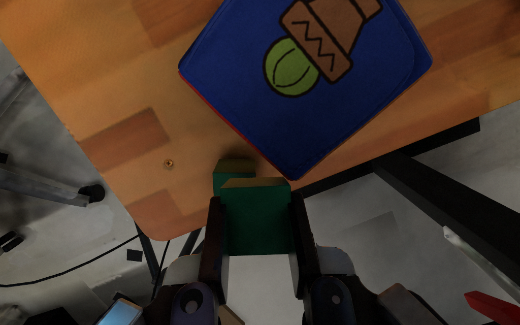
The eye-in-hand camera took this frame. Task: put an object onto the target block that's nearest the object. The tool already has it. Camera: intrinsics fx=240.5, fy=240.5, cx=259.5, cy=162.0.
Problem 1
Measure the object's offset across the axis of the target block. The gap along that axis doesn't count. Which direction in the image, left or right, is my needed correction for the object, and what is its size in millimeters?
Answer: Left, 14.7 mm

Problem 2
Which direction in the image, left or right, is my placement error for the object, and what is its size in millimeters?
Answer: Right, 14.7 mm

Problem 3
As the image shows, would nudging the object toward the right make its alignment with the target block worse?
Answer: Yes

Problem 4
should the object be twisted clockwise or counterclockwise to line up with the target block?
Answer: clockwise

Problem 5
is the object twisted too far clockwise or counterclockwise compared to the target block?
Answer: counterclockwise

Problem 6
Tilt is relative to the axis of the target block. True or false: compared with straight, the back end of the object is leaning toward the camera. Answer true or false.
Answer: true

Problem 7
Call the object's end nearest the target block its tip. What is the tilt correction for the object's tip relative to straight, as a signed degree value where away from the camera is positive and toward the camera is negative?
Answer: -15°

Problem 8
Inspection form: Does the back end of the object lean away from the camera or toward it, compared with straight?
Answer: The back end leans 15° toward the camera.

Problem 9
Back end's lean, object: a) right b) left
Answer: b

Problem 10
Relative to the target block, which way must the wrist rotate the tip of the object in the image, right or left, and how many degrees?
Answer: Left, 3 degrees

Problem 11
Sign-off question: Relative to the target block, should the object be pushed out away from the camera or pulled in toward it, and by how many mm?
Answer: Out away from the camera, 12.7 mm

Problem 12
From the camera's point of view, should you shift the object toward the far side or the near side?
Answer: The far side
